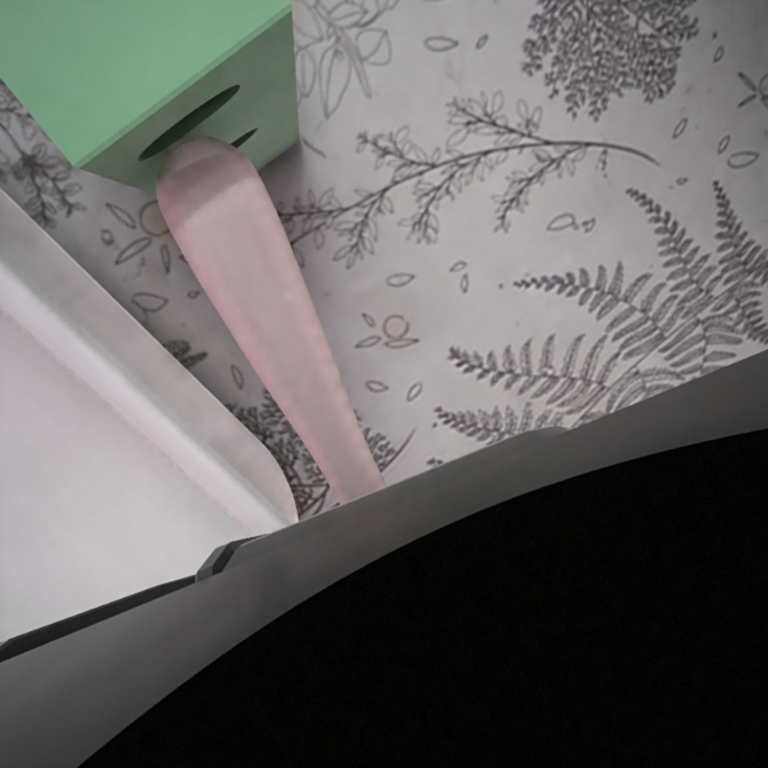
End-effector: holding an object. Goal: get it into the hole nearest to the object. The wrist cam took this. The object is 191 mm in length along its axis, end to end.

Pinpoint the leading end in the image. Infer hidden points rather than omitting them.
[182, 139]

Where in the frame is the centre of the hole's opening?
[188, 123]

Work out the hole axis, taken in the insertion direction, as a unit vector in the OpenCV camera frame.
[-0.56, -0.77, -0.29]

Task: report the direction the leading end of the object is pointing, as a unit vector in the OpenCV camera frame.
[-0.40, -0.87, -0.29]

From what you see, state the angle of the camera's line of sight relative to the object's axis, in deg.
75.9

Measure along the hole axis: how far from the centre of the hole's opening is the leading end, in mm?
0.4 mm

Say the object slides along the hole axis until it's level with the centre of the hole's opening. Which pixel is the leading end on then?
[180, 136]

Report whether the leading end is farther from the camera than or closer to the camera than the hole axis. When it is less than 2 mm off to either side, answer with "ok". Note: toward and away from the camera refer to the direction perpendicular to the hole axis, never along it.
Farther

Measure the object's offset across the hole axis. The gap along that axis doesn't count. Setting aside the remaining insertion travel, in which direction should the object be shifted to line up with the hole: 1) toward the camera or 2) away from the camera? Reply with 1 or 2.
1

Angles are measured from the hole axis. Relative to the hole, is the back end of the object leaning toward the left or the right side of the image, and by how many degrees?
Toward the left side, 10.6 degrees

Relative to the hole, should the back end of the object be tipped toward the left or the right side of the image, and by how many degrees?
Toward the right side, 10.6 degrees

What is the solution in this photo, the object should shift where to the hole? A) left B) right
B

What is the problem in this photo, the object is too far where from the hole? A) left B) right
A
